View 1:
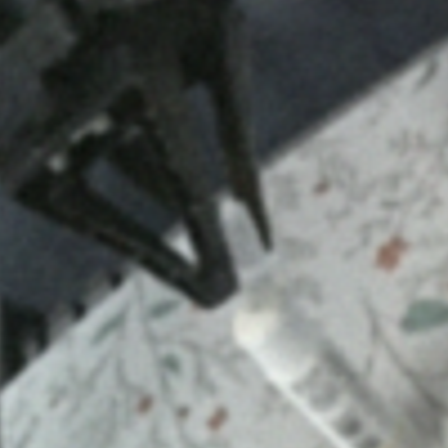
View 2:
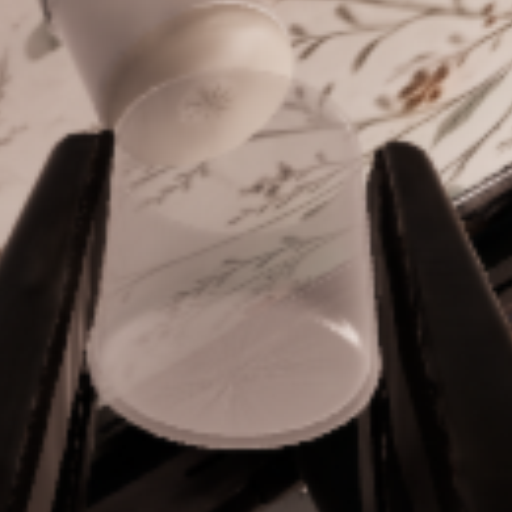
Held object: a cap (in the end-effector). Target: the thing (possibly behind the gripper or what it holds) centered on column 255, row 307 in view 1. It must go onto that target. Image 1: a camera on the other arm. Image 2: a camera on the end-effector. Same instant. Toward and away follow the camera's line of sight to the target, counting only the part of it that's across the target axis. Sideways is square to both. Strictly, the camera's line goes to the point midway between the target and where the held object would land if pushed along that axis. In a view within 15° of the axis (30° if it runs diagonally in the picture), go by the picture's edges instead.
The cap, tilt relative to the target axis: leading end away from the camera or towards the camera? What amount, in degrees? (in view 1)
towards, 19°
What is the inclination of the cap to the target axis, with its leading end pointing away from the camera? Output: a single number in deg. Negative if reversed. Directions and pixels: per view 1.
-19
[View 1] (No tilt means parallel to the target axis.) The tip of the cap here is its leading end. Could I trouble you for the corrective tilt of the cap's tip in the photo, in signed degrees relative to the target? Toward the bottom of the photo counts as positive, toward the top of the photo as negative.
-15°
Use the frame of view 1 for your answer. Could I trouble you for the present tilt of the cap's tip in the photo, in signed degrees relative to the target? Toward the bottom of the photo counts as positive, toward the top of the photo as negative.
+15°
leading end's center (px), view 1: (242, 292)
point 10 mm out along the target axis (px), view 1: (238, 288)
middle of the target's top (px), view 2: (210, 106)
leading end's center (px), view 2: (235, 158)
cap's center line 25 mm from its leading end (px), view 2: (232, 377)
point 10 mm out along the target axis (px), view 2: (247, 170)
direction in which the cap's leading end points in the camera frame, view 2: [0.05, -0.64, 0.77]
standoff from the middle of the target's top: 8 mm
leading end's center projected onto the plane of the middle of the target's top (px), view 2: (207, 108)
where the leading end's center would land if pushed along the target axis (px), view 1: (255, 306)
